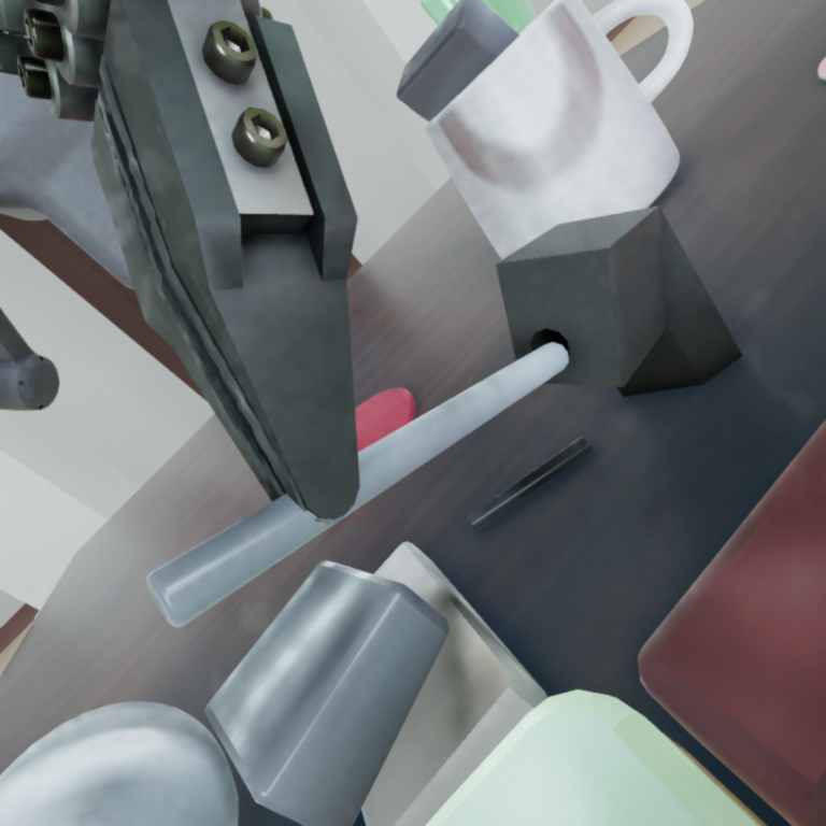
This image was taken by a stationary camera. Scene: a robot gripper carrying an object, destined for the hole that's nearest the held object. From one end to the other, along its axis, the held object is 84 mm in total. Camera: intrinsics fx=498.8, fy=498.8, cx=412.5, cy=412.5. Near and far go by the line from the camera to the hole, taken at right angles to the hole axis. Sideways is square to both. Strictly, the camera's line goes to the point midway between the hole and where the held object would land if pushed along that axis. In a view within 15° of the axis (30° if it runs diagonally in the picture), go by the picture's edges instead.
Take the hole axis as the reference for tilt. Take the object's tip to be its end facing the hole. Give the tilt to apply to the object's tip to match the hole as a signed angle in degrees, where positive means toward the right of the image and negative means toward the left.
-8°
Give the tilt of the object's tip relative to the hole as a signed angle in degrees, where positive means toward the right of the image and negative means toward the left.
+8°
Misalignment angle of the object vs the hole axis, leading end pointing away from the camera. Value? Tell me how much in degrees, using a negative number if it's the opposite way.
3
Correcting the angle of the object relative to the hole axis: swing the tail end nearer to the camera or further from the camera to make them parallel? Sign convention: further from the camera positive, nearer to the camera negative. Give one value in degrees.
3
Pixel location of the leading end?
(556, 355)
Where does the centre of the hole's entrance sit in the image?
(549, 348)
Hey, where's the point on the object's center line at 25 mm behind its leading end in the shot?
(488, 398)
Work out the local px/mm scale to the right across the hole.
4.6
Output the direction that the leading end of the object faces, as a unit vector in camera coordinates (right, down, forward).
[0.67, -0.38, 0.64]
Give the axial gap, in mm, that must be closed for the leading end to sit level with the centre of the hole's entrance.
2.0 mm
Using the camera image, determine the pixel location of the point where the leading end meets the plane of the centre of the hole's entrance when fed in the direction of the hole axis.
(559, 351)
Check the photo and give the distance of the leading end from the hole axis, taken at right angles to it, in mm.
2.4
